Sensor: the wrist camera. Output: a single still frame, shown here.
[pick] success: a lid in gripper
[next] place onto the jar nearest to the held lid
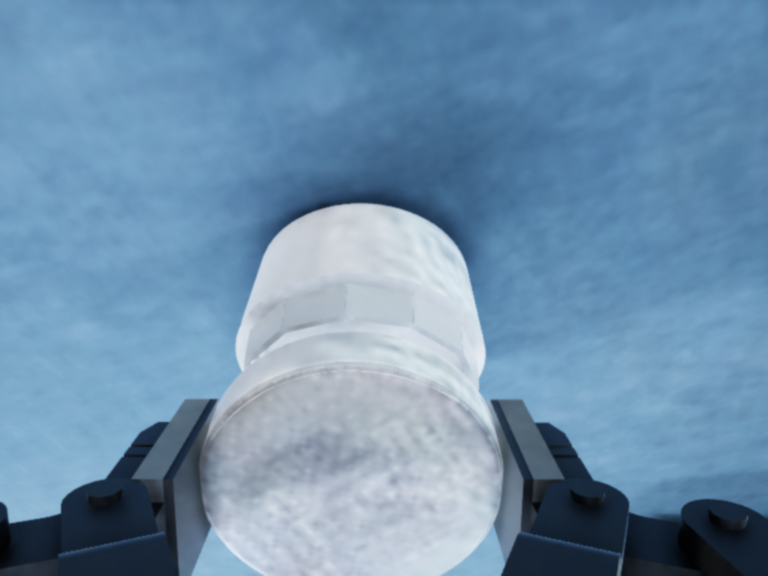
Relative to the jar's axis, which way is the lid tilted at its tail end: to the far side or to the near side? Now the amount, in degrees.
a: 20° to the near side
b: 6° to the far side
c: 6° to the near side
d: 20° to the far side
a

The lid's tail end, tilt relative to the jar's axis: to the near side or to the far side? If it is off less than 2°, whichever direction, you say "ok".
near side
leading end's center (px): (353, 451)
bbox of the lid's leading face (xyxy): [209, 328, 495, 555]
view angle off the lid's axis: 40°
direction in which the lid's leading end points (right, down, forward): [-0.01, -0.45, 0.89]
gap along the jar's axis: 14.3 mm
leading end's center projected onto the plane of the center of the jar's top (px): (356, 391)
